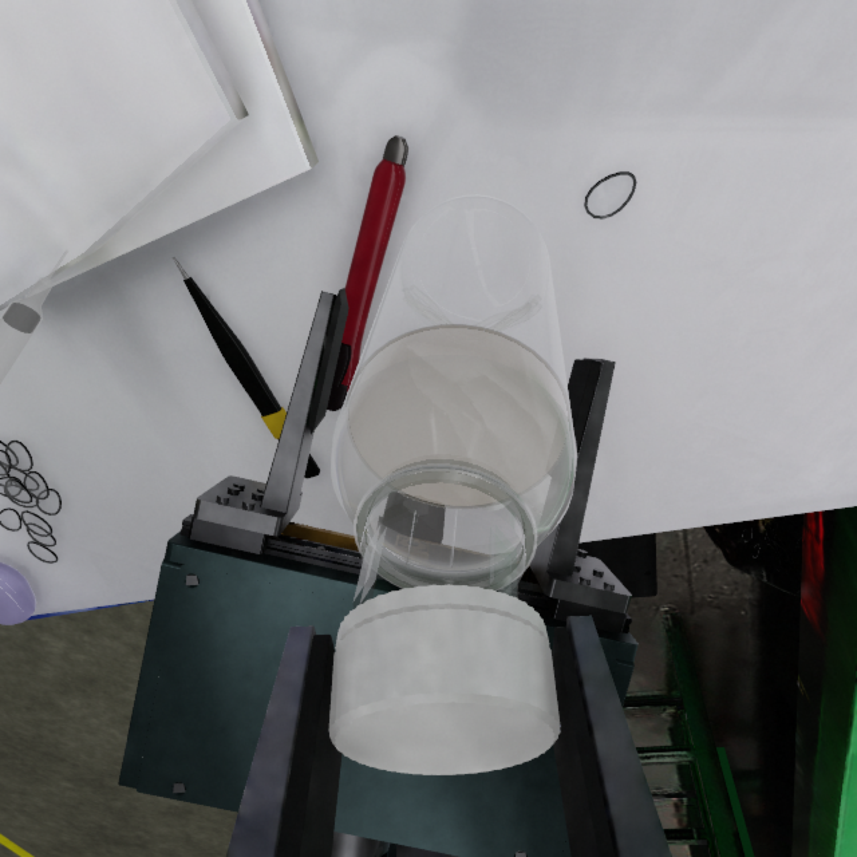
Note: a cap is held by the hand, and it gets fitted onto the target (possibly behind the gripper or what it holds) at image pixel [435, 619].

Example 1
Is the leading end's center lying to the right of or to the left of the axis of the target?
right
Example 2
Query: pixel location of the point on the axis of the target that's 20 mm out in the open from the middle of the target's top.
[425, 715]
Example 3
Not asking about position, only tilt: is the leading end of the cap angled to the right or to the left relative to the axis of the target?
left
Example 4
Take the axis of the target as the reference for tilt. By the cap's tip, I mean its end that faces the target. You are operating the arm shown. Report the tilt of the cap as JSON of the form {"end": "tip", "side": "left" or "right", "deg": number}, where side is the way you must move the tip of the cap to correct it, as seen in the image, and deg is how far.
{"end": "tip", "side": "right", "deg": 6.7}
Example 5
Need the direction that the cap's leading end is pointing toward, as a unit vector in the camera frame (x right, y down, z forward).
[-0.01, -0.73, 0.69]
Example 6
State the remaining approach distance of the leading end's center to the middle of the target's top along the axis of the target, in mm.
7 mm
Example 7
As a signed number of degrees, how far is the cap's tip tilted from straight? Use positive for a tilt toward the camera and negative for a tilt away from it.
+10.2°
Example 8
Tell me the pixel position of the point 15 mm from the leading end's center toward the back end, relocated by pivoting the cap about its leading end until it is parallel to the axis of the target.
[434, 713]
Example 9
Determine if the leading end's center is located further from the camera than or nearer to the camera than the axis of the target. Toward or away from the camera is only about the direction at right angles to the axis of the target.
nearer
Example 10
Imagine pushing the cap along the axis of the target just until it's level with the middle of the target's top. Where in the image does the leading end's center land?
[444, 606]
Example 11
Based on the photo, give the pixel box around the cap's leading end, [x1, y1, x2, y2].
[337, 584, 546, 678]
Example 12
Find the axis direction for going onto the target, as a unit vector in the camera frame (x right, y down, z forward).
[0.10, -0.59, 0.80]
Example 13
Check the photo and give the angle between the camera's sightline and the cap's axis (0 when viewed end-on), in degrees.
64.7 deg
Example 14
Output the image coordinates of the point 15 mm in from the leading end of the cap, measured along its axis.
[444, 721]
